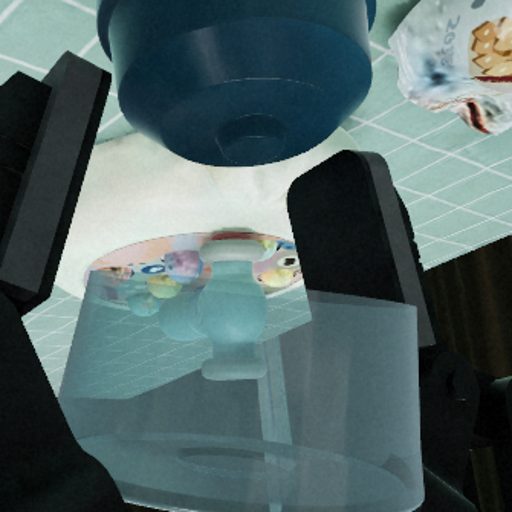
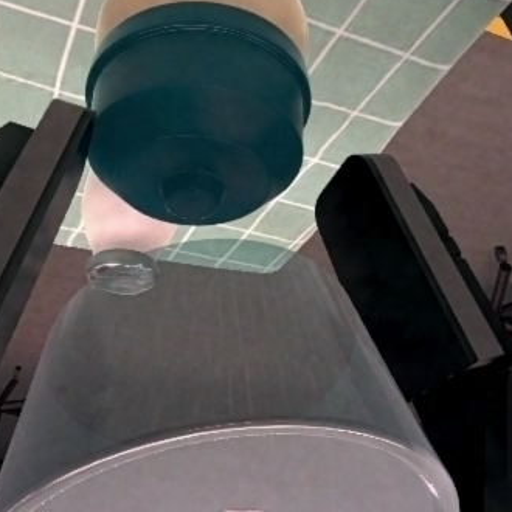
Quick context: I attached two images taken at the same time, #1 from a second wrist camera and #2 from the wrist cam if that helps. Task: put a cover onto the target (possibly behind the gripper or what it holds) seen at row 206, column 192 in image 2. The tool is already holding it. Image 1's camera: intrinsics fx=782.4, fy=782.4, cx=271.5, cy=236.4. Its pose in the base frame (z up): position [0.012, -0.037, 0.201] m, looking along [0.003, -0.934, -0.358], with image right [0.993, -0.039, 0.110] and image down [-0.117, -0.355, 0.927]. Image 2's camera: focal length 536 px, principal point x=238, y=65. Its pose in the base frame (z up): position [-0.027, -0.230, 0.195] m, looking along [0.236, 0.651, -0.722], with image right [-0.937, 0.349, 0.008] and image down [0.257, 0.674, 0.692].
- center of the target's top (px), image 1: x=252, y=151
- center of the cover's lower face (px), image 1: x=253, y=290
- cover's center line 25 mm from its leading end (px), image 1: x=234, y=462
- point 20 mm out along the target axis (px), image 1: x=265, y=266
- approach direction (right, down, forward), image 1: [-0.11, -0.93, 0.36]
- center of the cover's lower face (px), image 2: x=206, y=357
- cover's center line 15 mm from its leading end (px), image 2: x=215, y=463
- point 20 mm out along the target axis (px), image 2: x=185, y=318
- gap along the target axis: 24.7 mm
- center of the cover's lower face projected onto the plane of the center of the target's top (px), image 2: x=211, y=213
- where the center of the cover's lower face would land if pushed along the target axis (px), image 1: x=238, y=142
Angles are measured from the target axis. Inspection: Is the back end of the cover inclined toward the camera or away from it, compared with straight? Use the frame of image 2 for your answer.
The back end is inclined 19° toward the camera.
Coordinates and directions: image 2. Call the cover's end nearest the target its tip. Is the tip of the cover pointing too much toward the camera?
No
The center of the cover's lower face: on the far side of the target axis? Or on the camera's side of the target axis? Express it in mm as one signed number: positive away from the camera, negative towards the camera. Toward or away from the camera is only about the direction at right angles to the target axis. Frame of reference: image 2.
2.3
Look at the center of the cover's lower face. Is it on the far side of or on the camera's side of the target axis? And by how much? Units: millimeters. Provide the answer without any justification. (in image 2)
far side, 2.3 mm
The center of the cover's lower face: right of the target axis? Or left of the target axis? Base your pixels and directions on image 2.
right
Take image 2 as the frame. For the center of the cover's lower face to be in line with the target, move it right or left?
left
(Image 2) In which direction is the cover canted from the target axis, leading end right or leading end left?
left
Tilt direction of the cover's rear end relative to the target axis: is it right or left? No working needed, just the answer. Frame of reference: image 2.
right
